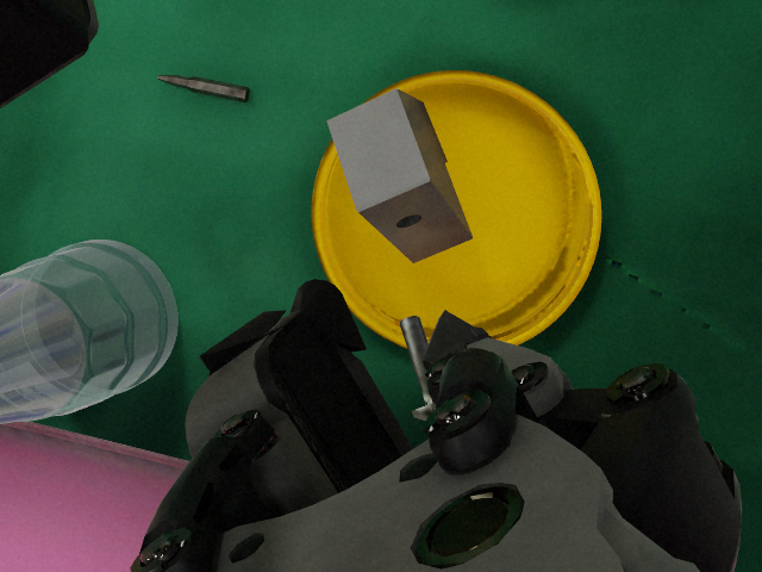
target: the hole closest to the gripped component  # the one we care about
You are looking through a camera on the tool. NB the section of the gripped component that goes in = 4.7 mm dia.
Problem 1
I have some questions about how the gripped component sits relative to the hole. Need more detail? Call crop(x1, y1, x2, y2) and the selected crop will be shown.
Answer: crop(240, 190, 490, 440)
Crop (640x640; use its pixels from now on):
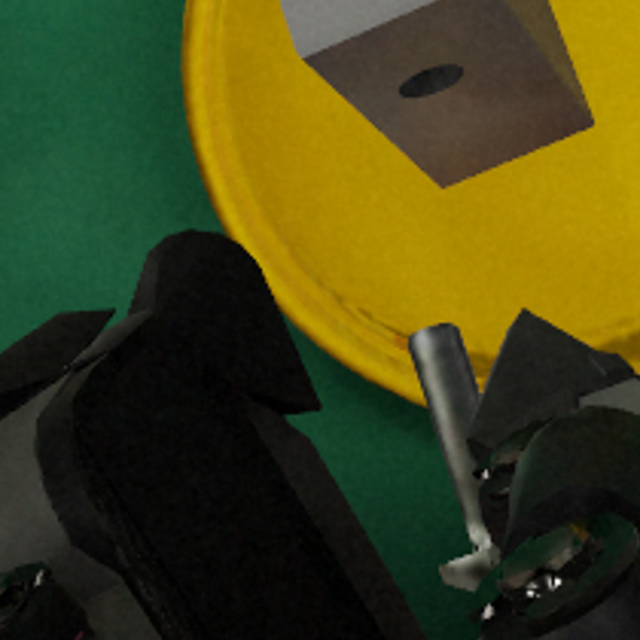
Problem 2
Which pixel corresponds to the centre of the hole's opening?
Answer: (431, 81)
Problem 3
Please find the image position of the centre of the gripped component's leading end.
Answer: (430, 329)
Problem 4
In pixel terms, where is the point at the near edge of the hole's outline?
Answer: (427, 69)
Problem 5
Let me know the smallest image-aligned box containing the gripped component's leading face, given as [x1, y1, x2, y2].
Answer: [404, 320, 456, 338]
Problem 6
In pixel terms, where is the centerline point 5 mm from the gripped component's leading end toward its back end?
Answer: (448, 383)
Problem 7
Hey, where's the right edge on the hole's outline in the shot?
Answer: (464, 70)
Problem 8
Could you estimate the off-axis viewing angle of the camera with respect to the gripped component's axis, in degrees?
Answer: 82
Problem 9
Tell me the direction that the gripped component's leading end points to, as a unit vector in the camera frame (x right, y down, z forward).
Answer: [-0.31, -0.93, 0.19]
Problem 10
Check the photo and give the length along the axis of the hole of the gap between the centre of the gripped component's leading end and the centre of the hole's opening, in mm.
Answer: 23.1
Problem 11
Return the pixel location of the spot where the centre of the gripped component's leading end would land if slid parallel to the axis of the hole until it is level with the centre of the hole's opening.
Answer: (351, 98)
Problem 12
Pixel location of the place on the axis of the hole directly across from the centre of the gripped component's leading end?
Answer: (512, 309)
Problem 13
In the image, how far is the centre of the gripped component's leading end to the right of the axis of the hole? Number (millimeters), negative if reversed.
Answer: -7.4
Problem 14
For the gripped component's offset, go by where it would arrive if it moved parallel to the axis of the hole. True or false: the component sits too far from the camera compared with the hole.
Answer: False
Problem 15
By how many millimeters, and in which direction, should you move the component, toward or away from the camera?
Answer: 2.6 mm away from the camera
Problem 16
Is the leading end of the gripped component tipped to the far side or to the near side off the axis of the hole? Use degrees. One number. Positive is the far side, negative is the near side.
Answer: -7
